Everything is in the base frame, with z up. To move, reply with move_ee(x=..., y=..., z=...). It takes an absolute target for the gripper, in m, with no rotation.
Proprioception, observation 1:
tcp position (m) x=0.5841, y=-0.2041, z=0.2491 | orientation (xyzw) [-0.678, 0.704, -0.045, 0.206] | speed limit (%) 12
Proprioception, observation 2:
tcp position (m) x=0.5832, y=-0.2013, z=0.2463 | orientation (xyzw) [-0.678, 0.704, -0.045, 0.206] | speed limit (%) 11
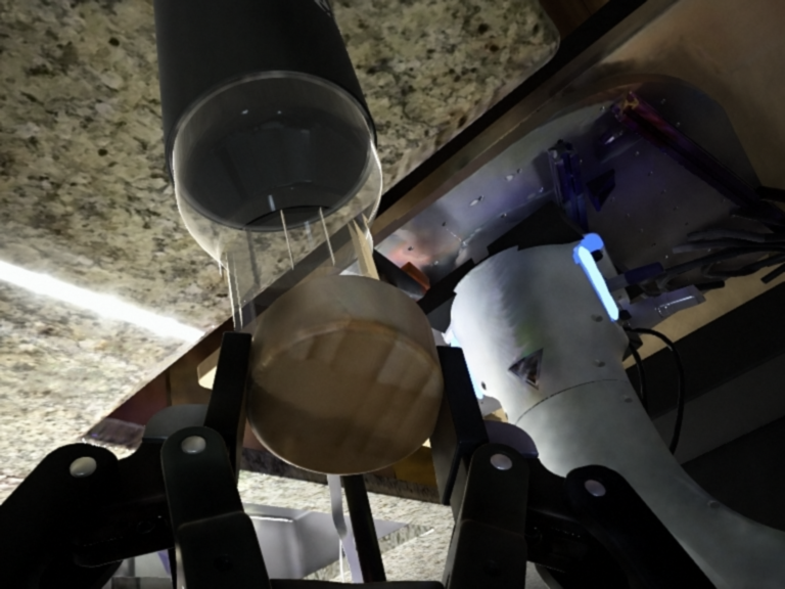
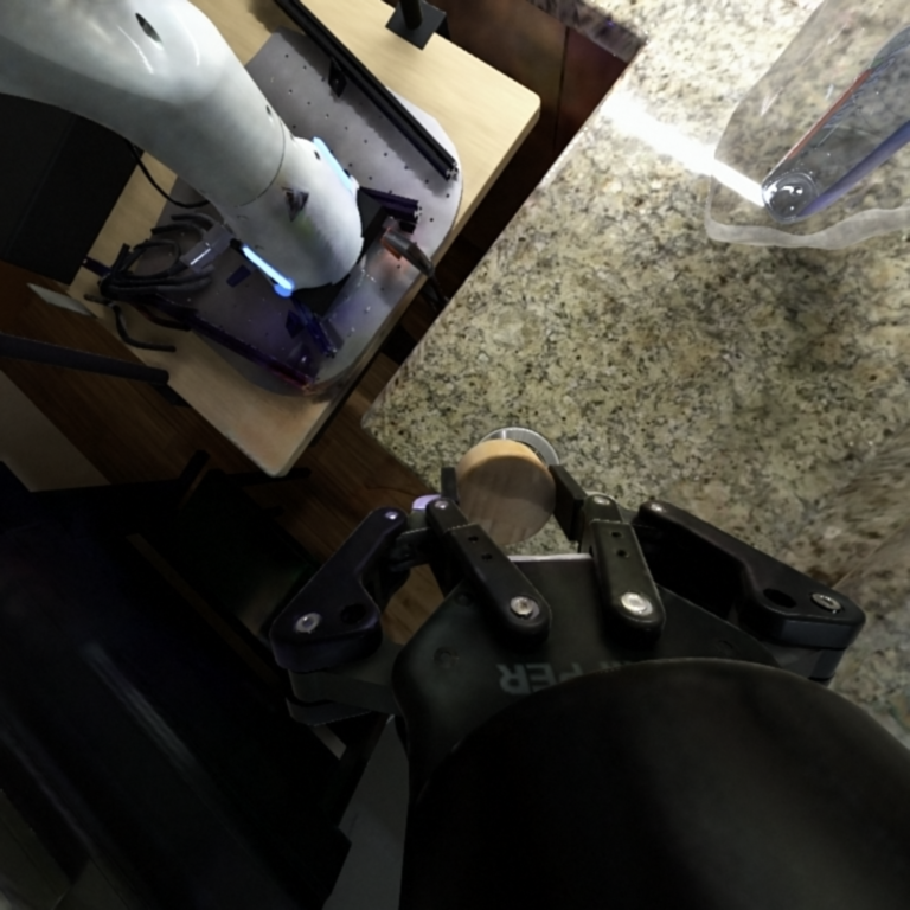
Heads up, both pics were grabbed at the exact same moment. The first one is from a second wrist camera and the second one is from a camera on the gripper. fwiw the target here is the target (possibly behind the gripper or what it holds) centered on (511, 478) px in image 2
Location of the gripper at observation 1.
x=0.5841, y=-0.2041, z=0.2491

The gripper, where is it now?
x=0.5832, y=-0.2013, z=0.2463

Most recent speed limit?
11%

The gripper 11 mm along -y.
move_ee(x=0.5832, y=-0.2123, z=0.2463)
